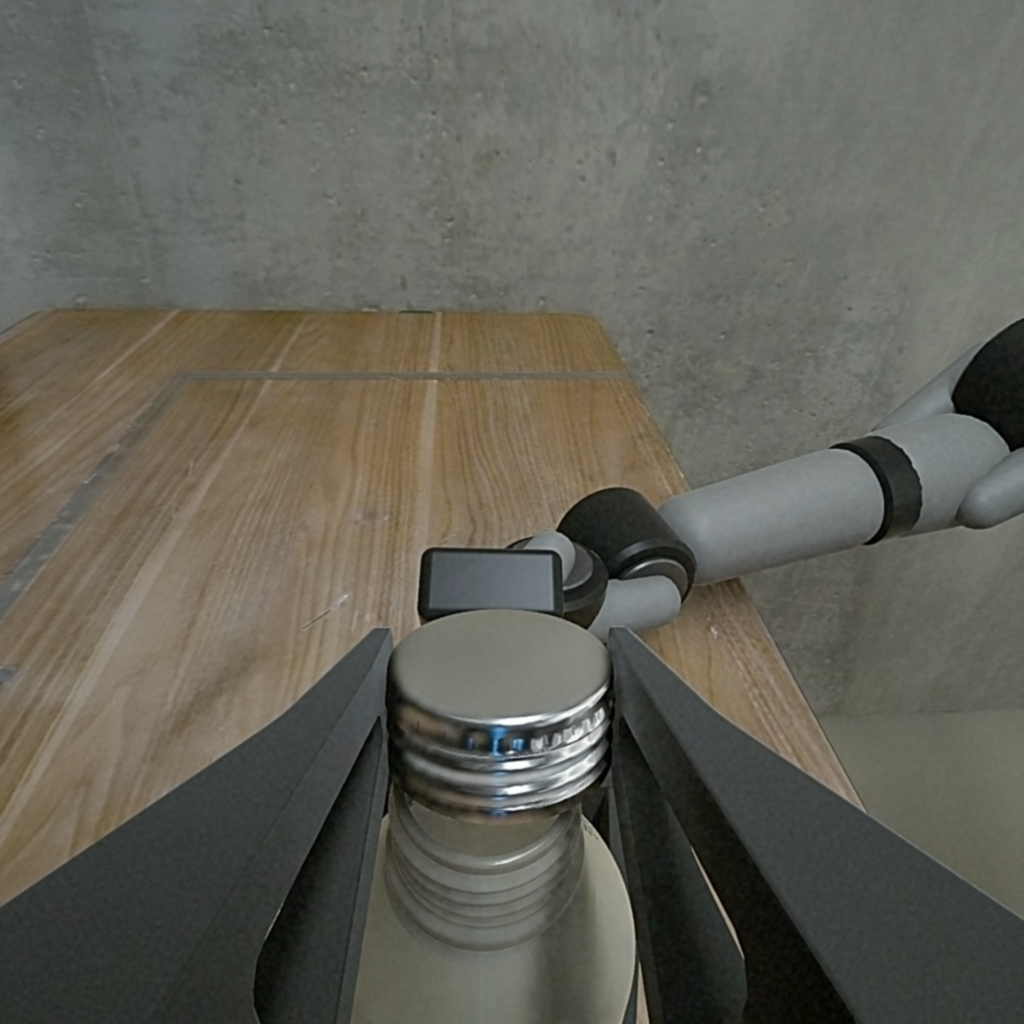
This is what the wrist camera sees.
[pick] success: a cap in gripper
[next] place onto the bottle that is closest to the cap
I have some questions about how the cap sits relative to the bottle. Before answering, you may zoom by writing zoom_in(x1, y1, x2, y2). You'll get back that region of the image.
zoom_in(250, 570, 650, 970)
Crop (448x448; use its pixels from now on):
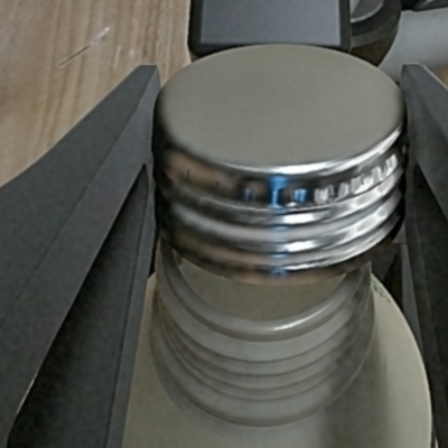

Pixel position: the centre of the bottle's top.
(265, 228)

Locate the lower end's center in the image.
(280, 193)

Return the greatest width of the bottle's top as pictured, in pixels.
211 px

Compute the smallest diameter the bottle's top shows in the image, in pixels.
187 px

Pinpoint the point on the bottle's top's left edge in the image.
(159, 226)

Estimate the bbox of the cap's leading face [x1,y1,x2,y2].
[153, 126, 405, 285]

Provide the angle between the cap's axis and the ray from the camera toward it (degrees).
54°

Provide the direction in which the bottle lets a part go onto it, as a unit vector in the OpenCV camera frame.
[-0.03, 0.83, 0.56]

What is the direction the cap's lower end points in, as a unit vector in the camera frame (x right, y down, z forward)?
[-0.01, 0.96, 0.29]

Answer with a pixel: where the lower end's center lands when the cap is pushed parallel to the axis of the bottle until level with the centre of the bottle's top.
(279, 222)

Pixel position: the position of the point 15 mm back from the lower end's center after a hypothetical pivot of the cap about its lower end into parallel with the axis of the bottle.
(282, 126)

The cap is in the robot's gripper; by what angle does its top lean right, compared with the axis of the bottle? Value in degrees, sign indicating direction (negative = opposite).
-1

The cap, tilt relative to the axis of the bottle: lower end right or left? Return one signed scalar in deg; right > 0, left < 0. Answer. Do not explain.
1

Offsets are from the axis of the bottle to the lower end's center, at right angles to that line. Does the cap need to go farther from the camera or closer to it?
Closer to the camera, by 1 mm.

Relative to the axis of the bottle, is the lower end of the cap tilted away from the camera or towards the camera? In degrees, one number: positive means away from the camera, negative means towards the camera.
-17

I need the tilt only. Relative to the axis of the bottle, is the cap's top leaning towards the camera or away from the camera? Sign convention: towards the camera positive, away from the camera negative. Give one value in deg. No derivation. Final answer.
-17
